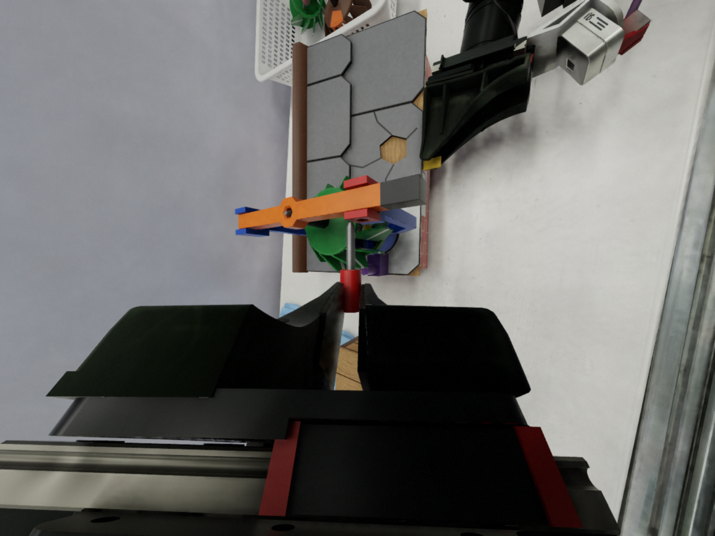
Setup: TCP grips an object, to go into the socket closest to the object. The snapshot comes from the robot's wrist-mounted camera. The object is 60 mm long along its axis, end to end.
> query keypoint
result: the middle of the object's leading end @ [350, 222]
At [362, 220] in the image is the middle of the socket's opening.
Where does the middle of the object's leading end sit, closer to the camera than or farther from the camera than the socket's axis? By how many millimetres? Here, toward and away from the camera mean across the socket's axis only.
Can't tell exactly from this view: somewhere between 13.0 mm closer and 2.0 mm farther. A closer look or another angle would help.
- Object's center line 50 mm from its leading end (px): [351, 295]
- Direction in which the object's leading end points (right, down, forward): [-0.01, -1.00, -0.04]
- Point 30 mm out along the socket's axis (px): [362, 264]
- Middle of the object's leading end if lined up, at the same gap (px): [362, 222]
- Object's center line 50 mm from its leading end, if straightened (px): [351, 295]
